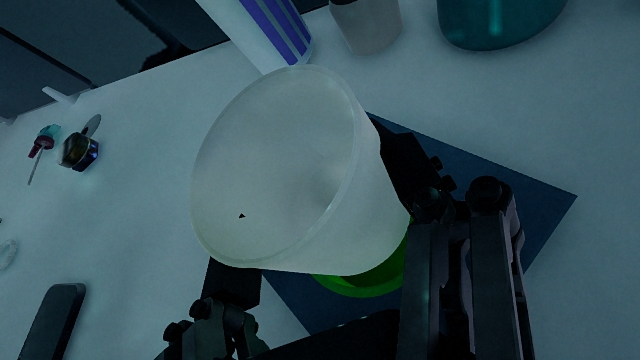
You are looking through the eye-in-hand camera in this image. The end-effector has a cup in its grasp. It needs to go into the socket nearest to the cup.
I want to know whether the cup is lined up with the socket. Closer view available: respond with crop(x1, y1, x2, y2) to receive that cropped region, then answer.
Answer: crop(230, 50, 530, 350)
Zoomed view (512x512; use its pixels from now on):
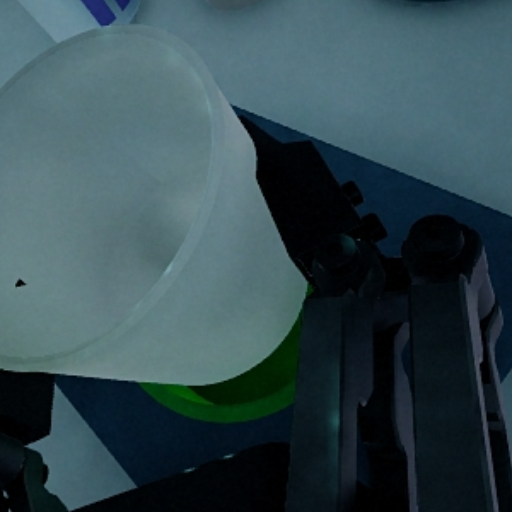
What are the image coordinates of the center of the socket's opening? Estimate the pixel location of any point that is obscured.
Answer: [219, 281]
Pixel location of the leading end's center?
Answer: [200, 270]
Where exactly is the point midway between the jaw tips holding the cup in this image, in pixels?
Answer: [131, 184]
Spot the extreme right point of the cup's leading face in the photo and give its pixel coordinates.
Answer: [309, 250]
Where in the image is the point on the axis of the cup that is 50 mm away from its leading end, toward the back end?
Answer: [120, 221]
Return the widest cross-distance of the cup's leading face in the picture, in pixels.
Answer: 216 px
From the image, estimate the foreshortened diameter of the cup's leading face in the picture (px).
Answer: 190 px
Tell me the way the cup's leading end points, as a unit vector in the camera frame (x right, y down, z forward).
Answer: [0.51, 0.35, 0.79]
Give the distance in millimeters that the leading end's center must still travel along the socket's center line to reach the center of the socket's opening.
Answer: 2.3 mm
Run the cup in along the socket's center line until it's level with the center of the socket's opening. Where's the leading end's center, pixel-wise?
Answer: [203, 272]
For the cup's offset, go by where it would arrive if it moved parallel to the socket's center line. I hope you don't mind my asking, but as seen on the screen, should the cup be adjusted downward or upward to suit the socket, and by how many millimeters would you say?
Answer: Downward, 4.3 mm
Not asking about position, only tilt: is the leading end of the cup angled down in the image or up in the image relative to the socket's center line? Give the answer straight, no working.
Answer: Up
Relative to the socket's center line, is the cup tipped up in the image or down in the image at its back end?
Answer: Down
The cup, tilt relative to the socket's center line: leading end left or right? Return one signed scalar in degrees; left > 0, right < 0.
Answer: -2.5
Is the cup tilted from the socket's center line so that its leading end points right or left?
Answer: Right
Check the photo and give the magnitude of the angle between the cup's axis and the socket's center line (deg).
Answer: 3.3°
